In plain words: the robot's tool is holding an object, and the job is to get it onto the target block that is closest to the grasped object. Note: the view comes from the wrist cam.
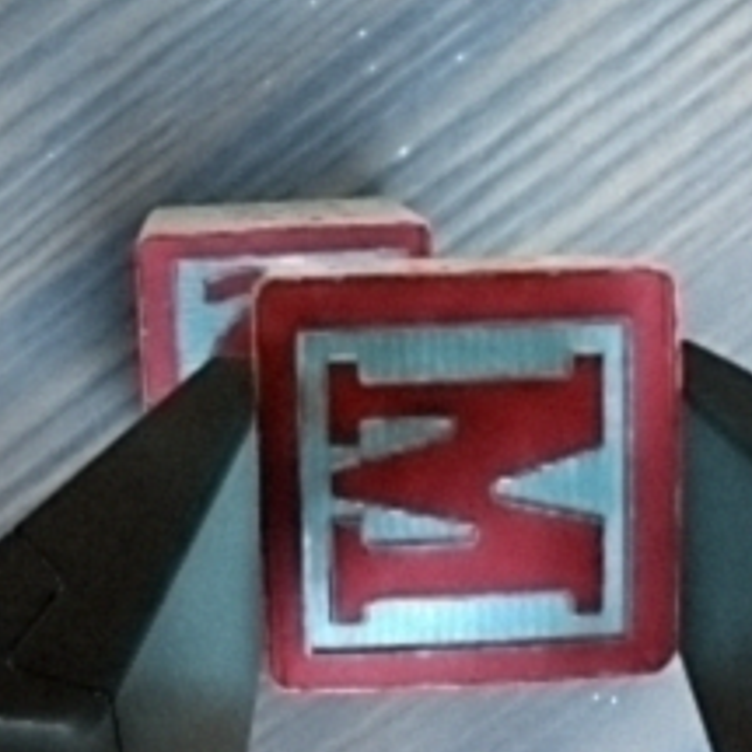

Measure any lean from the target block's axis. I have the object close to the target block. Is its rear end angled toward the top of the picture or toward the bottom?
Top
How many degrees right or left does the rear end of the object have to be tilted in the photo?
4° right.
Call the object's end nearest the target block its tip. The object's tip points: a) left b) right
b
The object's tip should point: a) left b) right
a
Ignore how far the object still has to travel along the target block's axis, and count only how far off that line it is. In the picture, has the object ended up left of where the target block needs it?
No
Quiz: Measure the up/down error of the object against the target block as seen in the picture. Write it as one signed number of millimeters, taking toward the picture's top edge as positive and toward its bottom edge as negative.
-2 mm
